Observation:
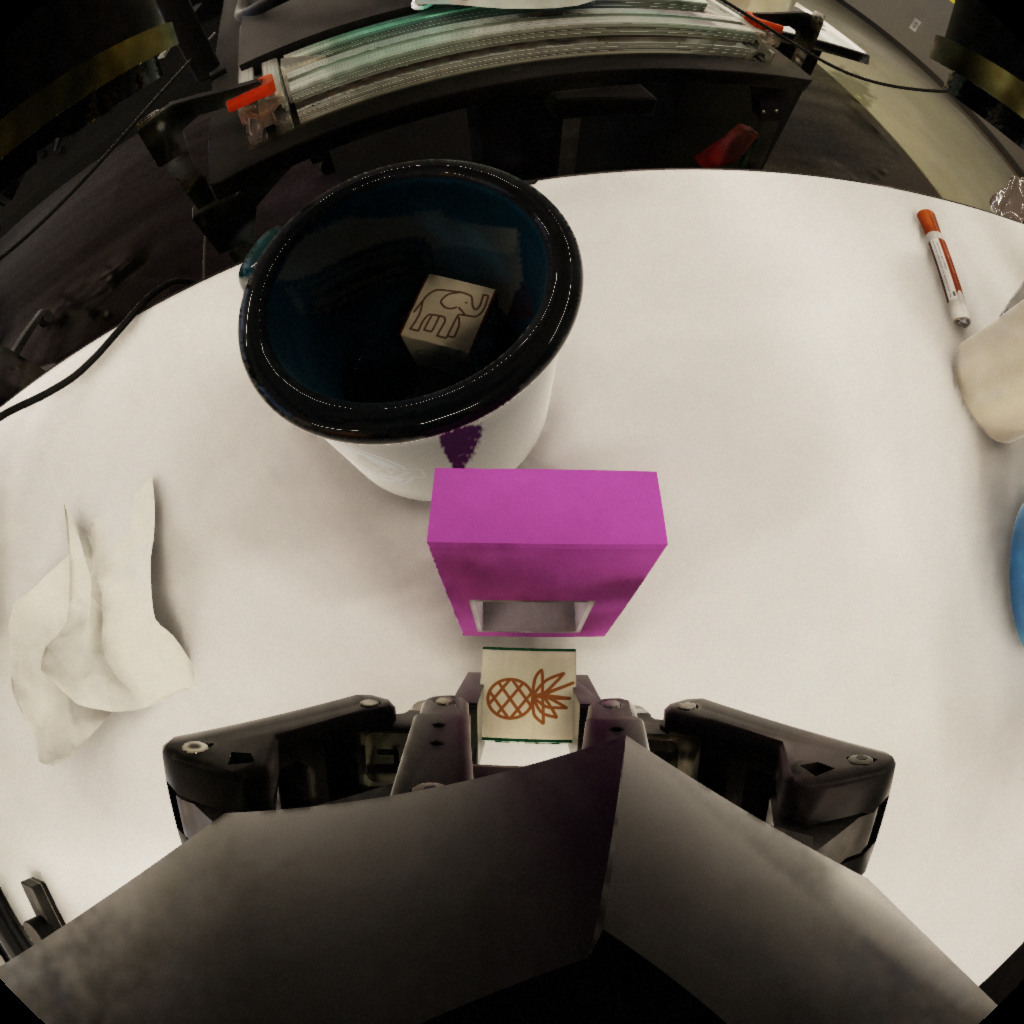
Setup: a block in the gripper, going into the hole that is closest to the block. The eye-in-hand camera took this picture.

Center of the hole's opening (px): (530,618)
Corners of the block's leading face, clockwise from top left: (482,646), (576,648), (569,665), (490,663)
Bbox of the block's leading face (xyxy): [482, 646, 576, 665]
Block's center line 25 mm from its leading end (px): (527,729)
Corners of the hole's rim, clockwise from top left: (474,601), (589,602), (575,631), (481,630)
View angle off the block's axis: 79°
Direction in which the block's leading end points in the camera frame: [0.04, -0.88, 0.48]
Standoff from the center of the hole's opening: 10 mm
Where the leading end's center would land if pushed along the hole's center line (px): (529,628)
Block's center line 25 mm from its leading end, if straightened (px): (529,729)
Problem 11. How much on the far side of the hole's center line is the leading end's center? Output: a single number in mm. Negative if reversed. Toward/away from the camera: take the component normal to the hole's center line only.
12
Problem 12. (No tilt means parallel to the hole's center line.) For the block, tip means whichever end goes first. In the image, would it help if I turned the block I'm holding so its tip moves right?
No
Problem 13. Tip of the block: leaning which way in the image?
Right
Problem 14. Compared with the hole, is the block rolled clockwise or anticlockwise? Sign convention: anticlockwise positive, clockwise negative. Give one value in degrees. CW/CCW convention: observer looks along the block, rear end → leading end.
2
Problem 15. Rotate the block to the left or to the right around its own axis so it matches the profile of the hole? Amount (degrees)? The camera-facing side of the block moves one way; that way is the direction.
Right, 2°
